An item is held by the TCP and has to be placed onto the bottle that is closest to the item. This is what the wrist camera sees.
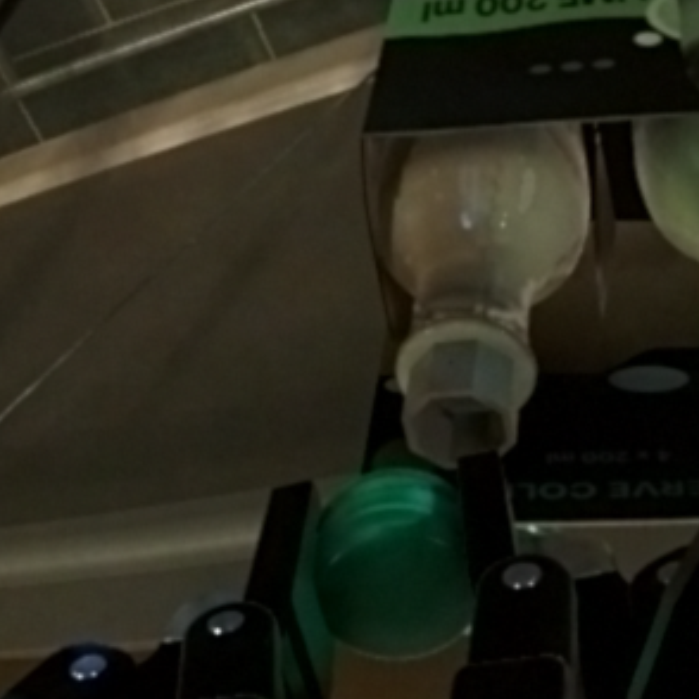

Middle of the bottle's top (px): (458,430)
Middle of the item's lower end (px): (397,535)
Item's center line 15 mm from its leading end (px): (396,591)
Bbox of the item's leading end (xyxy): [316, 466, 478, 599]
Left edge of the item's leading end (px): (316,527)
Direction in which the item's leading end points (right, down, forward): [0.09, -0.35, 0.93]
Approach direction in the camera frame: [0.19, -0.59, 0.78]
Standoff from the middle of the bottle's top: 28.1 mm
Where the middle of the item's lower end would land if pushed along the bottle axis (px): (416,413)
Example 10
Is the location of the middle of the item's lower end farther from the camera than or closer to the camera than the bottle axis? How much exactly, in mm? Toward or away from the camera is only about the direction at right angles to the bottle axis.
Closer, 2.9 mm
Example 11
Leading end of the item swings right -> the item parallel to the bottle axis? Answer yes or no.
Yes
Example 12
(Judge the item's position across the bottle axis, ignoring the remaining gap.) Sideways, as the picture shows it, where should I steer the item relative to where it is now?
Further right
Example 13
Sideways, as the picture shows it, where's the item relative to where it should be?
Too far left
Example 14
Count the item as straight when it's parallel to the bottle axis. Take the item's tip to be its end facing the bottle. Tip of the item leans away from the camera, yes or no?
Yes
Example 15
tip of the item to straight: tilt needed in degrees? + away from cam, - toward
-17°
